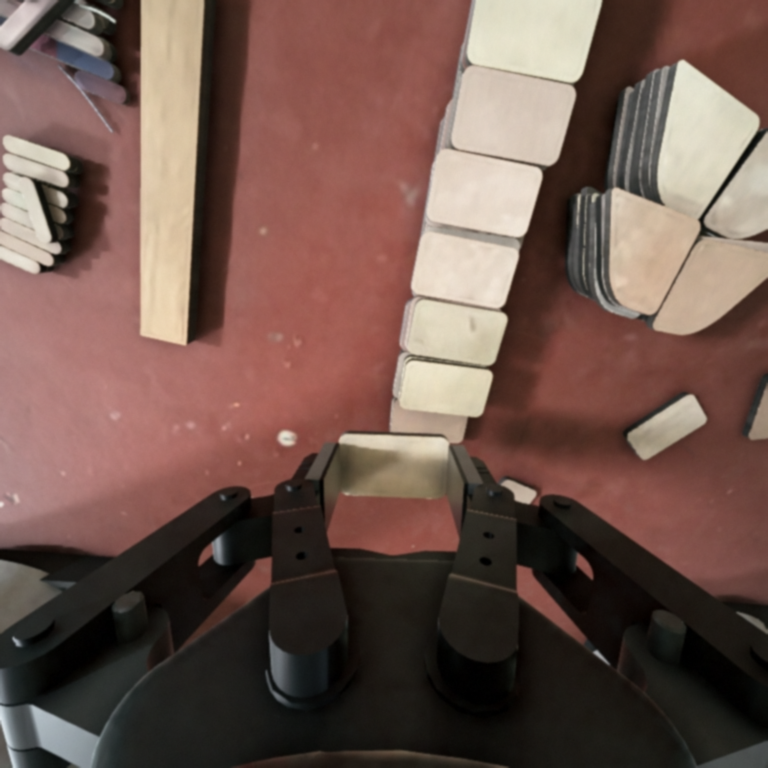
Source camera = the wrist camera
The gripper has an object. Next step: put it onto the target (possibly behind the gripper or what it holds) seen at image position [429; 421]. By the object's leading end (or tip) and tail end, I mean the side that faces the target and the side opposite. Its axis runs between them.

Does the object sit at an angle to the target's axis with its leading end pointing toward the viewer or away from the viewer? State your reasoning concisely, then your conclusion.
Leading end at x=393, y=462
10 mm back along its center line: x=393, y=472
If it were straight, that would be at x=394, y=476
The difference has a component of 3.9 px toward the viewer
At about 1.98 px/mm, that's 3.9 / 1.98 = 2.0 mm
Its tail end leans asin(2.0 / 10) = 12° that way, so its leading end points away from the viewer
=> away
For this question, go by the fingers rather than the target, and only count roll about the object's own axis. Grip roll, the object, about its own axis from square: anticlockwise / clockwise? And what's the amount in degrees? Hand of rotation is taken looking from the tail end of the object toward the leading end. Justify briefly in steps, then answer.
Across its leading end, its midline runs from x=340, y=460 to x=446, y=464
Square in the fingers, that would run from x=340, y=461 to x=446, y=463
So it's rolled about 1° clockwise
=> clockwise, 1 deg
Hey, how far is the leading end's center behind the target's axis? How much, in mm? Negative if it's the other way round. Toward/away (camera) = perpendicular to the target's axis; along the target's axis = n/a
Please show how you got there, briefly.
Leading end at x=393, y=462, target at x=429, y=421
Gap along the axis ≈ 63.0 mm
Pushed straight on, it lands at x=387, y=402
Its miss has a component of 27.5 px toward the viewer
Scale that way ≈ 1.43 px/mm
Offset = 27.5 / 1.43 = 19.2 mm
=> -19.2
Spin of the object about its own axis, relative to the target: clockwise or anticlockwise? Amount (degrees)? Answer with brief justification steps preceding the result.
Across its leading end, its midline runs from x=340, y=460 to x=446, y=464
Matched to the target, that would run from x=340, y=456 to x=446, y=468
So it's rolled about 5° anticlockwise
=> anticlockwise, 5 deg
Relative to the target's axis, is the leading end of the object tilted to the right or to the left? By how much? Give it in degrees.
right, 1 deg
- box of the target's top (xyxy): [389, 397, 471, 444]
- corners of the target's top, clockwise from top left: x=394, y=397, x=471, y=404, x=462, y=444, x=389, y=438
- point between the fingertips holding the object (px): x=393, y=468
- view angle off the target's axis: 30 deg
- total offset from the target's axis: 30.0 mm
